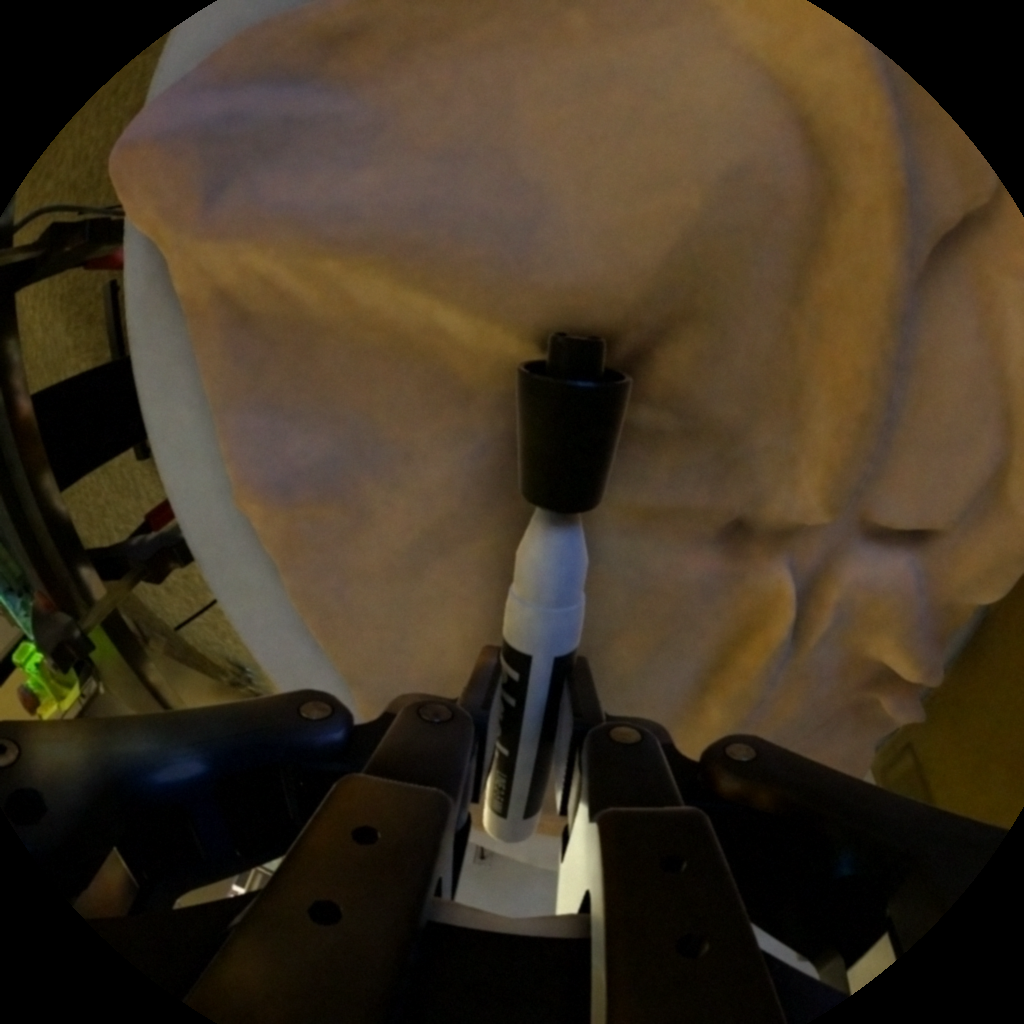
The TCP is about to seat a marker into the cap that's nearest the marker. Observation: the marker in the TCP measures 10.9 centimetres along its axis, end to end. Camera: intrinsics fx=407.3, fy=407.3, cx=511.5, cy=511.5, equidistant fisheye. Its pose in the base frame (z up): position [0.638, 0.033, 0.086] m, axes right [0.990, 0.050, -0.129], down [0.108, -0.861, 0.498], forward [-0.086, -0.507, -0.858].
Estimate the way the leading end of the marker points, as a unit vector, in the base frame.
[0.01, 0.97, -0.24]
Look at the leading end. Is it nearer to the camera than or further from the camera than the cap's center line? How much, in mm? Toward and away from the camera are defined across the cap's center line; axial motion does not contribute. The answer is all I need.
Further, 0.1 mm
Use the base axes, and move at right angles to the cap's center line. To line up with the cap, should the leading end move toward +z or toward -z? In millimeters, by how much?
+z, 0.1 mm
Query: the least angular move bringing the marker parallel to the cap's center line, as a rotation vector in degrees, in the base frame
[15, 0, 0]
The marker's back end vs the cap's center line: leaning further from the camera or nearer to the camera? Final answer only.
Nearer
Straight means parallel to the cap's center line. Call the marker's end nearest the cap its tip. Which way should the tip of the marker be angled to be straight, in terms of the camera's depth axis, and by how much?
Toward the camera, 15°
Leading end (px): [558, 508]
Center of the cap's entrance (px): [561, 492]
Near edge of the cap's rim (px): [558, 512]
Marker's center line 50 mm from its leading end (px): [530, 705]
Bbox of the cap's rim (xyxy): [522, 475, 600, 512]
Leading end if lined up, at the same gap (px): [559, 508]
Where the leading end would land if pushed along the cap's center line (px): [560, 492]
